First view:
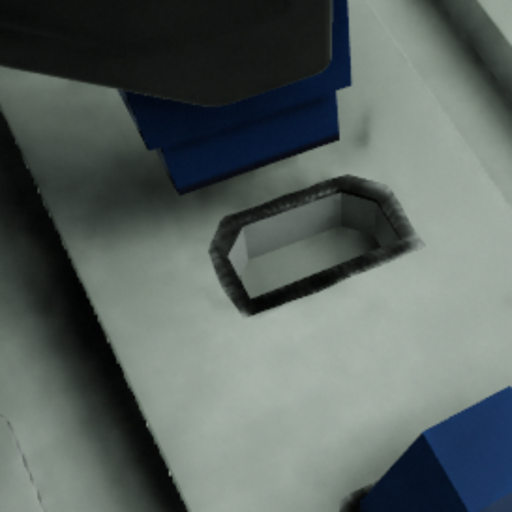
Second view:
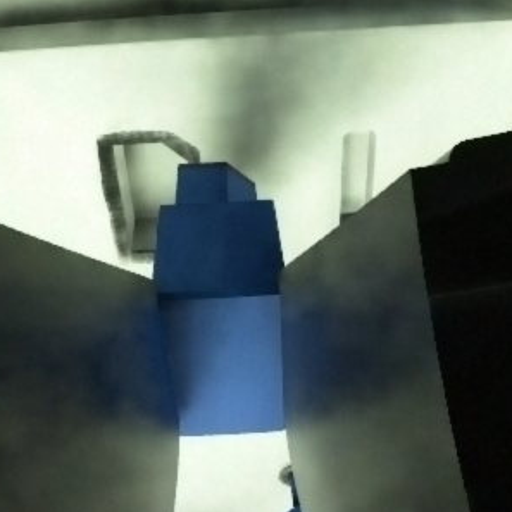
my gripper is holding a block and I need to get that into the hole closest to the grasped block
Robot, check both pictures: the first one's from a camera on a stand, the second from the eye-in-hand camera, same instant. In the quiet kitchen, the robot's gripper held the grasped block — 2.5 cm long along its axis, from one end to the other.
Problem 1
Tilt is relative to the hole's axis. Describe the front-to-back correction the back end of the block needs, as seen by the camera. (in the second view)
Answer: Leaning away from the camera

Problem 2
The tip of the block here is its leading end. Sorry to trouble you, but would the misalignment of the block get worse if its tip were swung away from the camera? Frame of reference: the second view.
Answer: Yes

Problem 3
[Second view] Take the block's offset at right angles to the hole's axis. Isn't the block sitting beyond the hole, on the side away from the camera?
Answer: No

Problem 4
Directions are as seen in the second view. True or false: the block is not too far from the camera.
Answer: True

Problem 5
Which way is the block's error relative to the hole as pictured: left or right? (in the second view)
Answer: Right

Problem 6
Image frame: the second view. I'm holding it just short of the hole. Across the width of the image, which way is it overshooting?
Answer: To the right.
